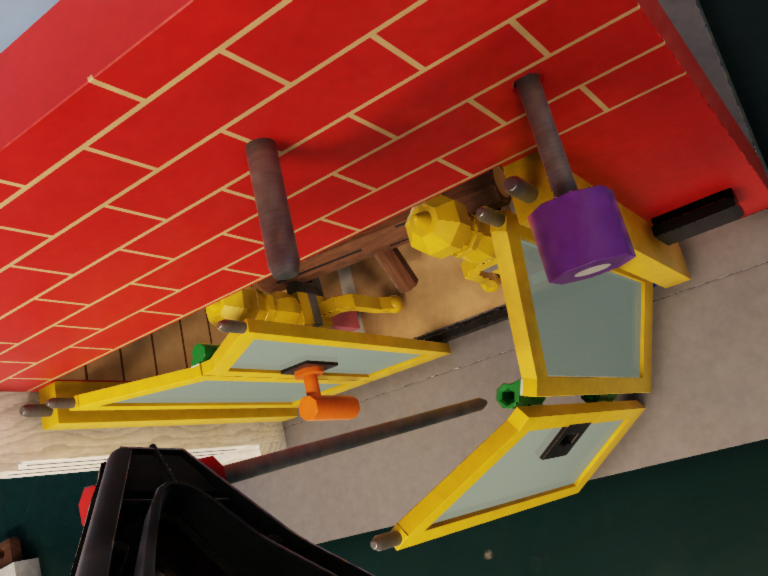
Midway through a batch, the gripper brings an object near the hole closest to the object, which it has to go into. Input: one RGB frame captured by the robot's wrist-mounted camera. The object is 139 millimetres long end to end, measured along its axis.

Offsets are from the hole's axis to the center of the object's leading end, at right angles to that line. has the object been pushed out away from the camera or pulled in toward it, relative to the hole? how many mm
pulled in toward the camera, 4 mm

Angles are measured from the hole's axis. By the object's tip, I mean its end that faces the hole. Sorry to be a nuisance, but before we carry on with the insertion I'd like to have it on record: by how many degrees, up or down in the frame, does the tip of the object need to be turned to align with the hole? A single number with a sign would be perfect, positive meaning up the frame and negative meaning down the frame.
-7.5°

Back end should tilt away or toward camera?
toward

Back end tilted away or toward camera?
away

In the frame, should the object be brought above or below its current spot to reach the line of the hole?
Above

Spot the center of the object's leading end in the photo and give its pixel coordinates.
(485, 402)

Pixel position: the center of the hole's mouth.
(507, 396)

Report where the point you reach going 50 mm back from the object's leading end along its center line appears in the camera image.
(393, 428)

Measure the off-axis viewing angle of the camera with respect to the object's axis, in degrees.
30.6°

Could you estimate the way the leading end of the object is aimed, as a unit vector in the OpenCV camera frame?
[0.60, -0.02, 0.80]

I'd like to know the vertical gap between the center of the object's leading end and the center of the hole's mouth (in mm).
25 mm

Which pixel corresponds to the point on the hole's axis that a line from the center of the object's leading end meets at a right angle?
(473, 396)

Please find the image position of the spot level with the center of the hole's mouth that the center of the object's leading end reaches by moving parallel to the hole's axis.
(519, 402)

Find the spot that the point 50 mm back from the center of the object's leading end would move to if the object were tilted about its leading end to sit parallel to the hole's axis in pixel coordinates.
(400, 403)
